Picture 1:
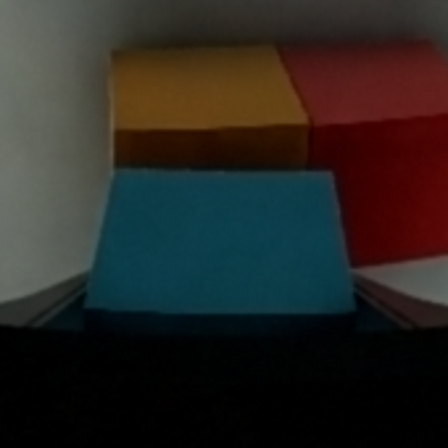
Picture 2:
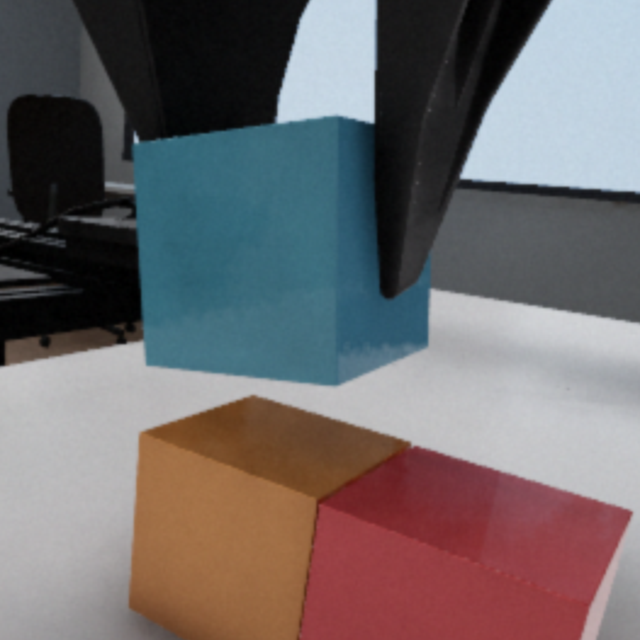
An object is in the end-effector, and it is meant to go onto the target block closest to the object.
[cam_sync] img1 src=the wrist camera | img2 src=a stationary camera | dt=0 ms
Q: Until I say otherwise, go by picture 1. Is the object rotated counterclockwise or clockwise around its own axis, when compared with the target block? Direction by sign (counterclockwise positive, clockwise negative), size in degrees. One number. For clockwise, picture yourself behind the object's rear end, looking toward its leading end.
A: +1

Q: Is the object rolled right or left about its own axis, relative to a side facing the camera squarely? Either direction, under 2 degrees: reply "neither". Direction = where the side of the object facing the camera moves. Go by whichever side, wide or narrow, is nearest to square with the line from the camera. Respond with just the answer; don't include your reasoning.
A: neither

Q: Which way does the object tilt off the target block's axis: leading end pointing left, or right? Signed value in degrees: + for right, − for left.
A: +8

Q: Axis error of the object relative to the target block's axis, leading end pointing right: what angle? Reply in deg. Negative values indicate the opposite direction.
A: +8

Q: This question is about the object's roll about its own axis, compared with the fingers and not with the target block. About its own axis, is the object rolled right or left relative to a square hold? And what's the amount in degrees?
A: 0 degrees
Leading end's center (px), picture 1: x=221, y=253
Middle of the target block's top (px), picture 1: x=210, y=207
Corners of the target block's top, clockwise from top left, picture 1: x=111, y=129, x=311, y=121, x=299, y=273, x=115, y=283
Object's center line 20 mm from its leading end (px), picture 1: x=219, y=321
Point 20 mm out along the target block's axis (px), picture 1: x=223, y=264
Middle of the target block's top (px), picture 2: x=279, y=436
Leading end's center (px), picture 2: x=290, y=356
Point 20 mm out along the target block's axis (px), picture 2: x=291, y=339
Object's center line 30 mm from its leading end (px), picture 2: x=288, y=196
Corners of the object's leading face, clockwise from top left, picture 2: x=144, y=366, x=259, y=336, x=428, y=348, x=336, y=387
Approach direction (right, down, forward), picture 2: [-0.09, 0.95, 0.30]
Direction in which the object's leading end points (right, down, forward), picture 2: [0.04, 0.97, 0.23]
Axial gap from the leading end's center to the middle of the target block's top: 16.6 mm
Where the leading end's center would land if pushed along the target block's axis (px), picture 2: x=280, y=436
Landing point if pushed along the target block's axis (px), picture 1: x=211, y=207
